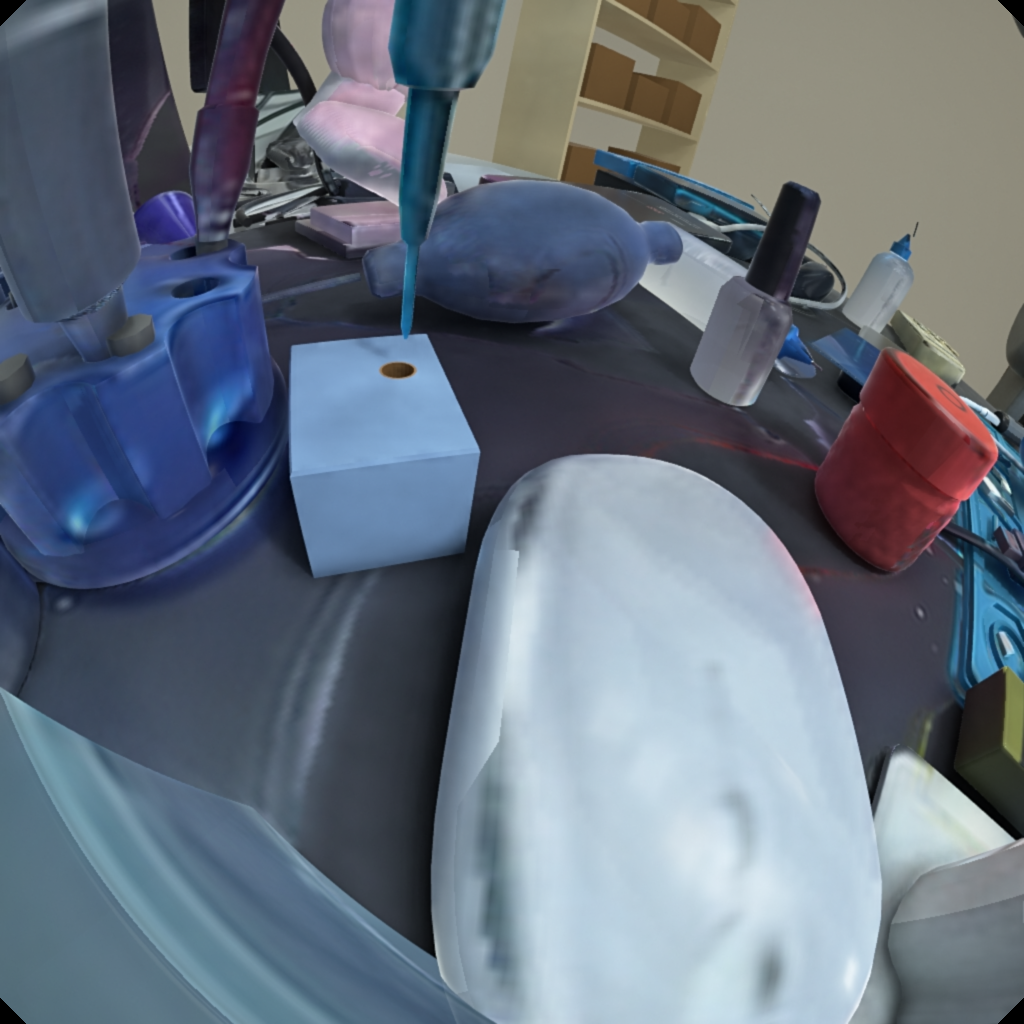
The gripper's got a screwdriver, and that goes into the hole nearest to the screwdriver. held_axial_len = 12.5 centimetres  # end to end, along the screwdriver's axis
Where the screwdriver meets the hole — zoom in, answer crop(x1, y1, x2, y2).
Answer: crop(210, 150, 490, 430)
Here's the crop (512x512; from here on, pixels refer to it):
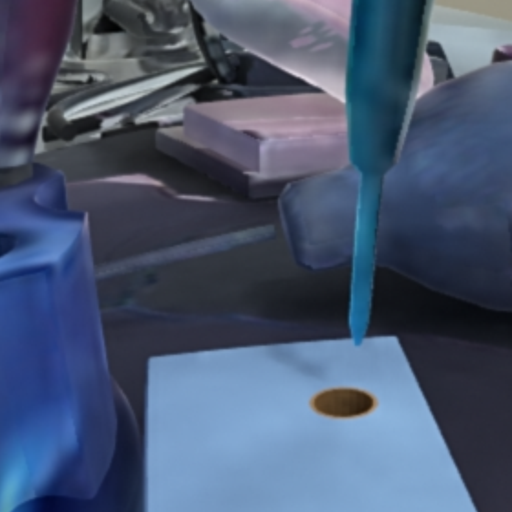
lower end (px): [357, 344]
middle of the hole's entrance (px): [343, 402]
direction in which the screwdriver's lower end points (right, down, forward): [-0.19, 0.59, 0.79]
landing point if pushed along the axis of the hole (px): [355, 393]
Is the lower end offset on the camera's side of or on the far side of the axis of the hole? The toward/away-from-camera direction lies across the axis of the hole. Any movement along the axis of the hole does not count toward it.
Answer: far side
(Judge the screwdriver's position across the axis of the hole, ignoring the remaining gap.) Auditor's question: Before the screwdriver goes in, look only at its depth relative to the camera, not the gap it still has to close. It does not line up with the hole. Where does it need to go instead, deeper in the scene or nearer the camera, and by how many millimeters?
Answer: Nearer the camera, 1.8 mm
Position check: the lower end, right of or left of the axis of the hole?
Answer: right
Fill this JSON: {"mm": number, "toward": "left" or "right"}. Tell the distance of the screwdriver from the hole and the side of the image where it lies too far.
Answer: {"mm": 1.1, "toward": "right"}
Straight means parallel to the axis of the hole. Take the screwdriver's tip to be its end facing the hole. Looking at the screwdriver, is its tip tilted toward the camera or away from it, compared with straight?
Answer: away
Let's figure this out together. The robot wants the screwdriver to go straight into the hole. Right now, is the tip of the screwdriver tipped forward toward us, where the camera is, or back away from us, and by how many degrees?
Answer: Back away from us, 6.1 degrees.
